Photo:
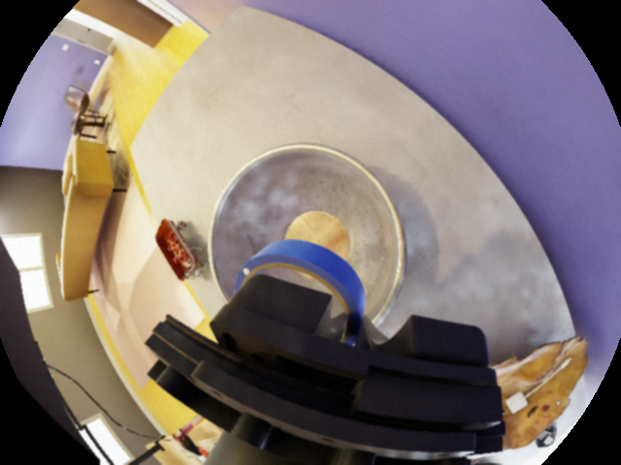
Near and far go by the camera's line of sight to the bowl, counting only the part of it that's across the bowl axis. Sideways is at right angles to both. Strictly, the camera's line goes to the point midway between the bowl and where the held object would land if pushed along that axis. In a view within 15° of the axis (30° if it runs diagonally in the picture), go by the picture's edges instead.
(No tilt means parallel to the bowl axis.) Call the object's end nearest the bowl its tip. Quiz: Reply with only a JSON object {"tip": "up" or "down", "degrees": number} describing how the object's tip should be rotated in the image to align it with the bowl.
{"tip": "down", "degrees": 15}
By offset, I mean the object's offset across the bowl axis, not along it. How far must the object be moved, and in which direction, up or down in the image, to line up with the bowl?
36 mm up
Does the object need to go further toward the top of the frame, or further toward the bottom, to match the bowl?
Further toward the top
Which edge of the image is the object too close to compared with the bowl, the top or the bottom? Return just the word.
bottom
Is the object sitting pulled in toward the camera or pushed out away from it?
Pulled in toward the camera, 3 mm.
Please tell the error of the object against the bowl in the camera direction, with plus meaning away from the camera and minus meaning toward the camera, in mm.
-3 mm
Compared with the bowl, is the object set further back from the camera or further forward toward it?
Further forward
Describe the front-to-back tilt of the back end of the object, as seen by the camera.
Leaning away from the camera
